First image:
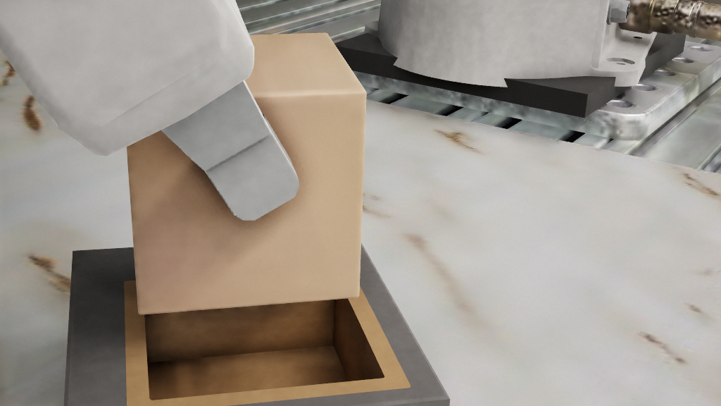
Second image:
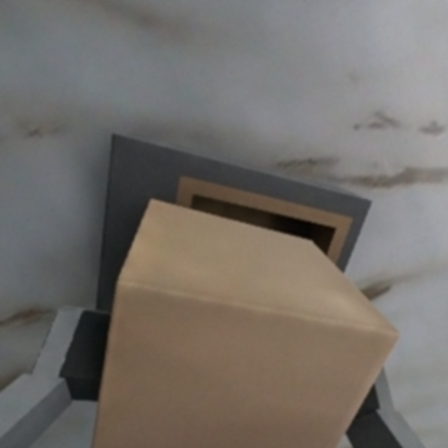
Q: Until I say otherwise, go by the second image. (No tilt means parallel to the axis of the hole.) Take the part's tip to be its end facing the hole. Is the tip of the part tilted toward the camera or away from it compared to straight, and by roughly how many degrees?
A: Toward the camera, 1.8°
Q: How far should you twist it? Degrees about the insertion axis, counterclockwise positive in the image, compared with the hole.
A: +2.2
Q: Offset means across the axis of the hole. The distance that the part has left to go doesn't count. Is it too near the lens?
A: Yes
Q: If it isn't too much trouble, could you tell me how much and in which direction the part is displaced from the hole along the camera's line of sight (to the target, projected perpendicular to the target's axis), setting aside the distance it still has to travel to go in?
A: 5.0 mm toward the camera
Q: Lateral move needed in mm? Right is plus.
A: 15.0 mm
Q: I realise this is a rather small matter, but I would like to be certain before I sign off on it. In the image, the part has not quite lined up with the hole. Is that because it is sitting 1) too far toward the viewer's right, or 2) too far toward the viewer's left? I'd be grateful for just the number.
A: 2
